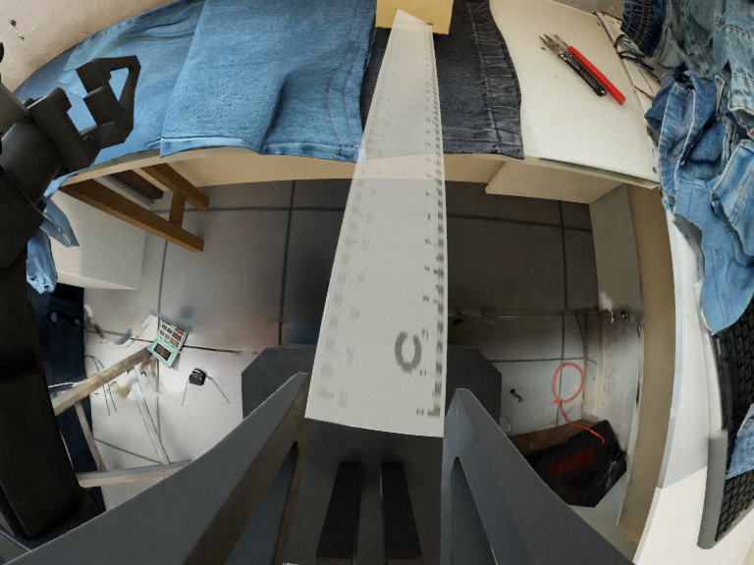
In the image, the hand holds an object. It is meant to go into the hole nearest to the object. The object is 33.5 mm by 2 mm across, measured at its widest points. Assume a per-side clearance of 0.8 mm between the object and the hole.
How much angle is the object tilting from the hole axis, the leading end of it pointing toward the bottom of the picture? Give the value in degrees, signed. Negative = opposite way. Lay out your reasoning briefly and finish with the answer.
Leading end at (414, 17)
50 mm back along its center line: (413, 31)
If it were straight, that would be at (415, 26)
The difference has a component of 5.4 px toward the bottom of the picture
At about 1.17 px/mm, that's 5.4 / 1.17 = 4.6 mm
Its rear end leans asin(4.6 / 50) = 5° that way, so its leading end points toward the top of the picture
So: -5
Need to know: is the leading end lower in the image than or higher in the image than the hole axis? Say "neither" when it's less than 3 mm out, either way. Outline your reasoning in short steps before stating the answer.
Leading end at (414, 17), hole at (413, 22)
Gap along the axis ≈ 6.1 mm
Pushed straight in, it lands at (414, 17)
Its miss has a component of 6.0 px toward the top of the picture
Scale that way ≈ 0.98 px/mm
Offset = 6.0 / 0.98 = 6.1 mm
So: higher
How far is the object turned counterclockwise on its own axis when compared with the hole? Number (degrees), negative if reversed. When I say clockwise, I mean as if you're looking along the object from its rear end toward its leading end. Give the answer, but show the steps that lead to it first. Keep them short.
Across its leading end, its midline runs from (397, 9) to (430, 26)
Matched to the hole, that would run from (395, 15) to (433, 20)
So it's rolled about 23° clockwise
So: -23
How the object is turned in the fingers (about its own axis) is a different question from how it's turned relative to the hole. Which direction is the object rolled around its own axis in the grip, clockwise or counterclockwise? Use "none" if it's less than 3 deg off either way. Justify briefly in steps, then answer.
Across its leading end, its midline runs from (397, 9) to (430, 26)
Square in the fingers, that would run from (395, 16) to (433, 20)
So it's rolled about 24° clockwise
So: clockwise
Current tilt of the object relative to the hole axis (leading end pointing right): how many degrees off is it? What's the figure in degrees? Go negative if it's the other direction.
2
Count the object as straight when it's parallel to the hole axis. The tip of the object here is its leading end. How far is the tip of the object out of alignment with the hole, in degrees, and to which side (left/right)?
2 degrees, right
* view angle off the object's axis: 13 deg
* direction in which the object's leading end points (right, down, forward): [0.10, -0.86, 0.51]
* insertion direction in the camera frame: [0.07, -0.81, 0.59]
